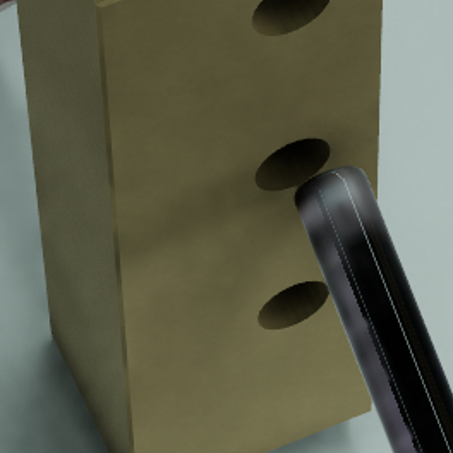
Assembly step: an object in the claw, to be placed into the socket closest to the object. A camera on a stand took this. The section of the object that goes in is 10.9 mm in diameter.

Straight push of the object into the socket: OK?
No. Swing the object's back end 7° right and 16° to the near side, pivoting on its leading end. Move the object 0.3 cm left and 0.1 cm to the near side. Then slide it straight in.
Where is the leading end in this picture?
(325, 177)
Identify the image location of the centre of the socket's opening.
(292, 164)
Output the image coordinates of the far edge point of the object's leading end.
(330, 184)
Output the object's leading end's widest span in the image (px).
75
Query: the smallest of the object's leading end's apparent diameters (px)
17
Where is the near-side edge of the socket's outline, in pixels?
(282, 146)
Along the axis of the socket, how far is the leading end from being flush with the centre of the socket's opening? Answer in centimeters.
0.4 cm
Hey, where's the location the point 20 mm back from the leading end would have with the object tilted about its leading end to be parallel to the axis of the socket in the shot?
(385, 286)
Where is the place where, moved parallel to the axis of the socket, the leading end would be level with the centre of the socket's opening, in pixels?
(314, 157)
